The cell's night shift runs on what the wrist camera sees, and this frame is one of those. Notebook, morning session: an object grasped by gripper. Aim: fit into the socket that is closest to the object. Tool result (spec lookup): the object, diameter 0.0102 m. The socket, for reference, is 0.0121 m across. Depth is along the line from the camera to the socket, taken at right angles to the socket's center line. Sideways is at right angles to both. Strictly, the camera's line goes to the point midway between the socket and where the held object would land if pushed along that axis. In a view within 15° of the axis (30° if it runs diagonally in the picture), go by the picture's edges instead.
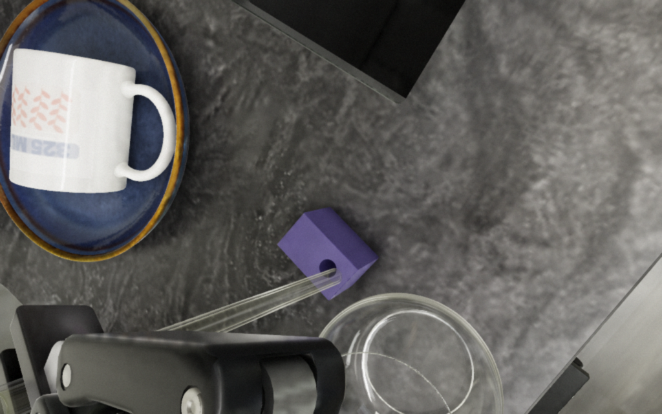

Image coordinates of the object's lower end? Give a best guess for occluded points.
(334, 276)

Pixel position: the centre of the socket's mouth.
(327, 268)

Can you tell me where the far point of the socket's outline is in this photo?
(320, 272)

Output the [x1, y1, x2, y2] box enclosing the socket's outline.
[319, 259, 336, 277]

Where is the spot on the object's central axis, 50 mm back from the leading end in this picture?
(297, 290)

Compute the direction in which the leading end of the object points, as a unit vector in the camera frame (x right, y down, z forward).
[0.40, -0.03, 0.92]

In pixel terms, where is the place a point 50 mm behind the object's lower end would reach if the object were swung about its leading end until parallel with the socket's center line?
(298, 296)

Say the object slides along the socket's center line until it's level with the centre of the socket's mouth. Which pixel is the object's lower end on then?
(340, 273)

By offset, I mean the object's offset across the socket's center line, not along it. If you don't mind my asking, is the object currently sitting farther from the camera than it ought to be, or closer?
closer

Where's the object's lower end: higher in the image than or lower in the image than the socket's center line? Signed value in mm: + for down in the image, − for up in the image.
6

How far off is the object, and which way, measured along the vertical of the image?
6 mm toward the bottom

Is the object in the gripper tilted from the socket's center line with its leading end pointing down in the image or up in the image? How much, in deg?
Down, 3 degrees

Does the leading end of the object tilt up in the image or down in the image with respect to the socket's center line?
Down

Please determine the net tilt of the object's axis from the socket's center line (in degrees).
3 degrees
